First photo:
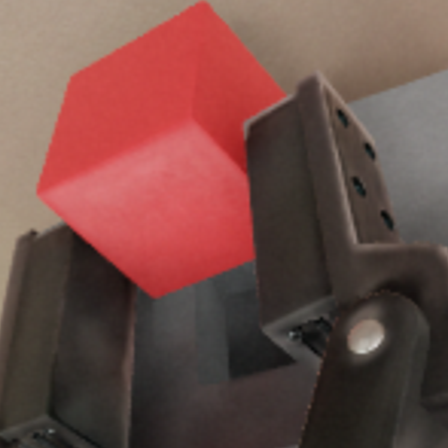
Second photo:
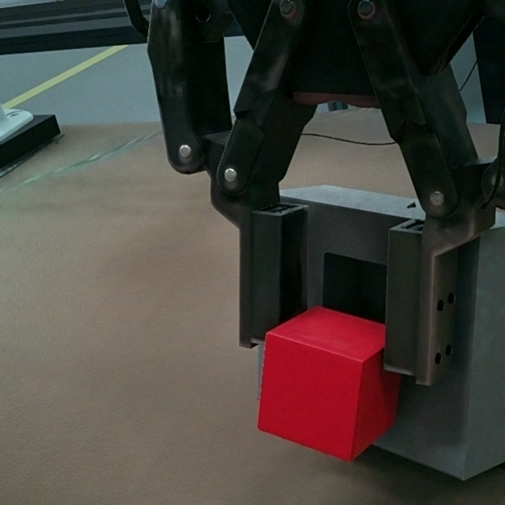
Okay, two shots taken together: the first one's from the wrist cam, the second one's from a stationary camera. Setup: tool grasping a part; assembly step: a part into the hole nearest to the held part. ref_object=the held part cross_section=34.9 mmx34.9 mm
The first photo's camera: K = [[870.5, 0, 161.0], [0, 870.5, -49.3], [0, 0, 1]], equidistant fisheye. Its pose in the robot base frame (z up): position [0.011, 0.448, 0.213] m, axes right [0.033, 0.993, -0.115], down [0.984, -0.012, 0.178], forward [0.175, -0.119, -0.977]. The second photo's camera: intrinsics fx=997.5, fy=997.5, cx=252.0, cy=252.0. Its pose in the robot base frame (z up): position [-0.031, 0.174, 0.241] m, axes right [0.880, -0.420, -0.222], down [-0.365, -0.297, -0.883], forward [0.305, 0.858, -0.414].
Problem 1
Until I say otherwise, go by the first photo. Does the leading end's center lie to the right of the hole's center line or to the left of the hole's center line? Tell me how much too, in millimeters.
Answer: Left, 3.0 mm
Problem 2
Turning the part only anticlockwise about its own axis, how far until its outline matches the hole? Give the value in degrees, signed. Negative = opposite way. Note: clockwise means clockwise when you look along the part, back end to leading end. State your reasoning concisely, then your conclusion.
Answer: Across its leading end, its midline runs from (162, 236) to (306, 171)
Matched to the hole, that would run from (161, 243) to (306, 164)
So it's rolled about 6° clockwise
So: 6
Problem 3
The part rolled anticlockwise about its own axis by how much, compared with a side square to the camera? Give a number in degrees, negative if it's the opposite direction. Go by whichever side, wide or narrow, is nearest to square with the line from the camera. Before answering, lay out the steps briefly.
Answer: Across its leading end, its midline runs from (162, 236) to (306, 171)
Square to the camera, that would run from (168, 266) to (294, 144)
So it's rolled about 32° clockwise
So: -32
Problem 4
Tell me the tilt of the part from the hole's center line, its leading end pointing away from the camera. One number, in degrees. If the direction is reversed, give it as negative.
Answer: -6
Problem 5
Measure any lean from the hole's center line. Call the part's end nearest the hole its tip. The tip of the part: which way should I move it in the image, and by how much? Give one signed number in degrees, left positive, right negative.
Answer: 15°
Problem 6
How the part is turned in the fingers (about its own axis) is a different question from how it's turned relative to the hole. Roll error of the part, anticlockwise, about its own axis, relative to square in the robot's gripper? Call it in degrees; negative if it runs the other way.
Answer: -6
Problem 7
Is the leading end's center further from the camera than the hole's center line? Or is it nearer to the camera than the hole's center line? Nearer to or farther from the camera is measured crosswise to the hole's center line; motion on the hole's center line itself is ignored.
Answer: Further
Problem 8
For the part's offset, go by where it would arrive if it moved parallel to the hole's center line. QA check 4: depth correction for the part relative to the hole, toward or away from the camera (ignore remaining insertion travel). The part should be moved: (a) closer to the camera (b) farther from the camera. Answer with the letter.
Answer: a
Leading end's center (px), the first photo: (231, 206)
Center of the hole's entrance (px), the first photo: (287, 284)
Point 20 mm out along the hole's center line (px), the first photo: (256, 219)
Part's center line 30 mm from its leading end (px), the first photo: (137, 109)
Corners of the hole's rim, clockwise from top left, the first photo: (191, 239), (363, 189), (401, 333), (198, 386)
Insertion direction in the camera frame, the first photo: [0.36, 0.82, 0.44]
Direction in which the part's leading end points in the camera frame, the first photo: [0.61, 0.72, 0.34]
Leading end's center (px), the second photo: (355, 364)
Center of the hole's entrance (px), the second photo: (361, 312)
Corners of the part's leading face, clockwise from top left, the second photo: (315, 303), (408, 329), (395, 425), (305, 395)
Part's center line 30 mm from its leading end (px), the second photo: (314, 392)
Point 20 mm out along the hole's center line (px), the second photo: (322, 322)
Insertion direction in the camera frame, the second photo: [0.74, -0.12, 0.67]
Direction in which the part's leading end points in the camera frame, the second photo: [0.52, -0.21, 0.83]
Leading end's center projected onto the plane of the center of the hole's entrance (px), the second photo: (374, 358)
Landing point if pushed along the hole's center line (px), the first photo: (247, 236)
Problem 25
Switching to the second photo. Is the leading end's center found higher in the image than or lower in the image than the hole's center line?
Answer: Lower
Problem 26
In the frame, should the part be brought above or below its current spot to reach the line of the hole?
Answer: Above
